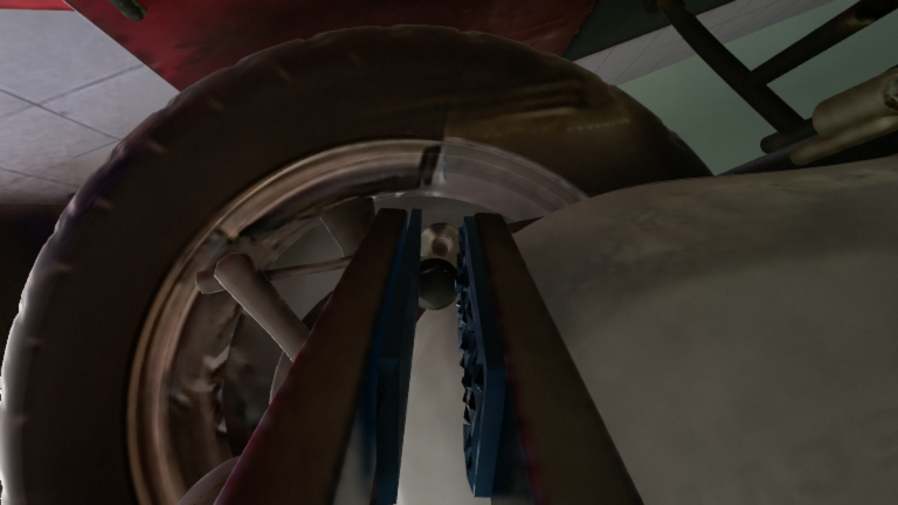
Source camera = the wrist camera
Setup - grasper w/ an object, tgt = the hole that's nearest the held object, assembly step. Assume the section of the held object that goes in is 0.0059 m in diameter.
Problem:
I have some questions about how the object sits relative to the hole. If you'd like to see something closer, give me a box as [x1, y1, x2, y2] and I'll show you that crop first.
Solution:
[350, 210, 470, 330]
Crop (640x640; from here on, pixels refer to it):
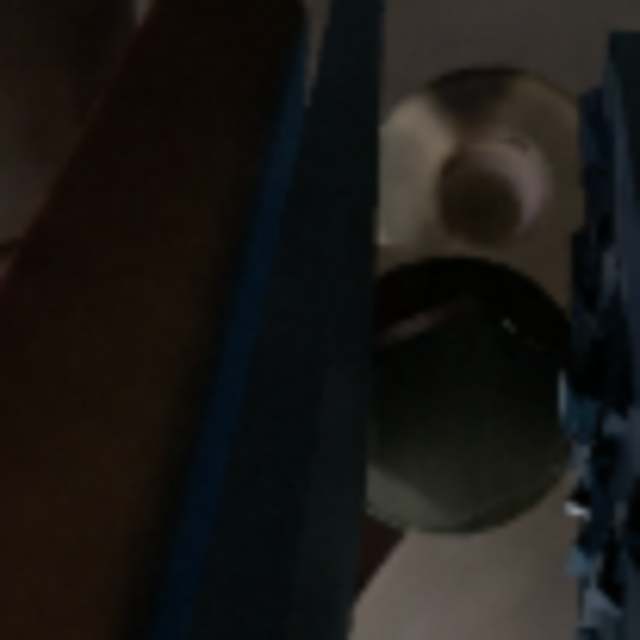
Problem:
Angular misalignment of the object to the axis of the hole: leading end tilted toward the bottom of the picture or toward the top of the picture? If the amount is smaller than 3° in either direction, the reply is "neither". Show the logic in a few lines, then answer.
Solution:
Leading end at (382, 294)
30 mm back along its center line: (440, 379)
If it were straight, that would be at (378, 270)
The difference has a component of 108.0 px toward the bottom of the picture
At about 22.46 px/mm, that's 108.0 / 22.46 = 4.8 mm
Its back end leans asin(4.8 / 30) = 9° that way, so its leading end points toward the top of the picture
Final answer: up
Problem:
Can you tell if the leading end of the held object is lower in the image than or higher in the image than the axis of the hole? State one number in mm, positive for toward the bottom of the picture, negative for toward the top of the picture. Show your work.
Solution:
Leading end at (382, 294), hole at (490, 189)
Gap along the axis ≈ 5.9 mm
Pushed straight in, it lands at (382, 298)
Its miss has a component of 109.5 px toward the bottom of the picture
Scale that way ≈ 16.75 px/mm
Offset = 109.5 / 16.75 = 6.5 mm
Final answer: +6.5
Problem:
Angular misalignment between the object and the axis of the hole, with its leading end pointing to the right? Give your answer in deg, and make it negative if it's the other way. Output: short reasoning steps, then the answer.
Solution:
Leading end at (382, 294)
30 mm back along its center line: (440, 379)
If it were straight, that would be at (378, 270)
The difference has a component of 62.0 px to the right
At about 22.26 px/mm, that's 62.0 / 22.26 = 2.8 mm
Its back end leans asin(2.8 / 30) = 5° that way, so its leading end points to the left
Final answer: -5
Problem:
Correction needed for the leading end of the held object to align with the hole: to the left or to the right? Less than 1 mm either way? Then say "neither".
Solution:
right
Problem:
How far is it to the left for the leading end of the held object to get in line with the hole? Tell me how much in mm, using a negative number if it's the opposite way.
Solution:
-6.5
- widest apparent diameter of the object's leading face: 105 px
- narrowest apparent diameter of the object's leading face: 101 px
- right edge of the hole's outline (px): (544, 189)
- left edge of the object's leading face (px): (329, 295)
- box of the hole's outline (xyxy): [437, 135, 544, 243]
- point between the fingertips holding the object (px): (473, 235)
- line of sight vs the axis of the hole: 5°
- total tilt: 11°
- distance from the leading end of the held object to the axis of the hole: 9.2 mm
